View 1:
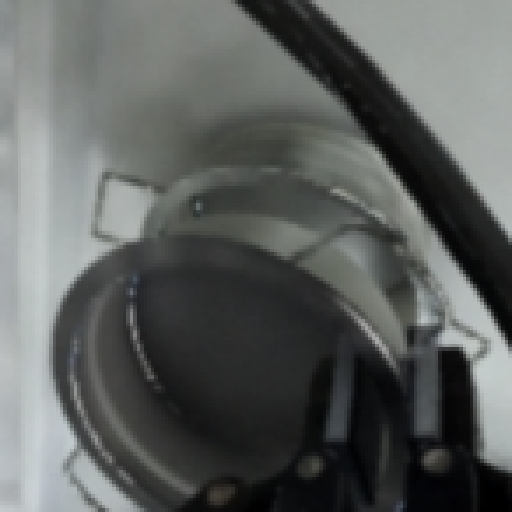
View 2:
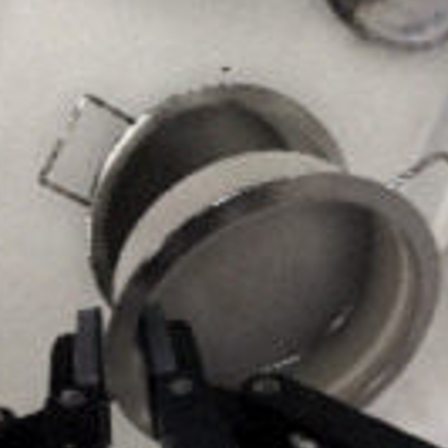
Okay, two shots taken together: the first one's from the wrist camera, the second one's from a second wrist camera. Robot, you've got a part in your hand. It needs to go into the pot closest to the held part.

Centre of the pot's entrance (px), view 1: (281, 290)
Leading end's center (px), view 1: (260, 346)
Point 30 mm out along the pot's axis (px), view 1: (252, 365)
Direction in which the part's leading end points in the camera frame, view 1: [0.32, -0.41, 0.86]
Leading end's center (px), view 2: (250, 275)
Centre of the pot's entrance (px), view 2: (230, 228)
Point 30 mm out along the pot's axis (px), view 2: (265, 250)
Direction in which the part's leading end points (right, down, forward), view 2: [-0.22, -0.44, 0.87]
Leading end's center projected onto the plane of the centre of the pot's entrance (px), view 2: (218, 251)
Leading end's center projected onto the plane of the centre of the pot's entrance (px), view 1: (288, 274)

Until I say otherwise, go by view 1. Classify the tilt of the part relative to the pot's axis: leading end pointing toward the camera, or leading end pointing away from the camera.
Away

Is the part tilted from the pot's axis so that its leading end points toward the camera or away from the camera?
Away

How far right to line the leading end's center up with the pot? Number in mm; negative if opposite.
0

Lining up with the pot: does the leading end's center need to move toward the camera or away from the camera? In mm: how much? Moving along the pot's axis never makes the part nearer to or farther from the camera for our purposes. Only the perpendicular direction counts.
Away, 9 mm

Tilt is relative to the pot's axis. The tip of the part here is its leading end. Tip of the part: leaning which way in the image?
Right
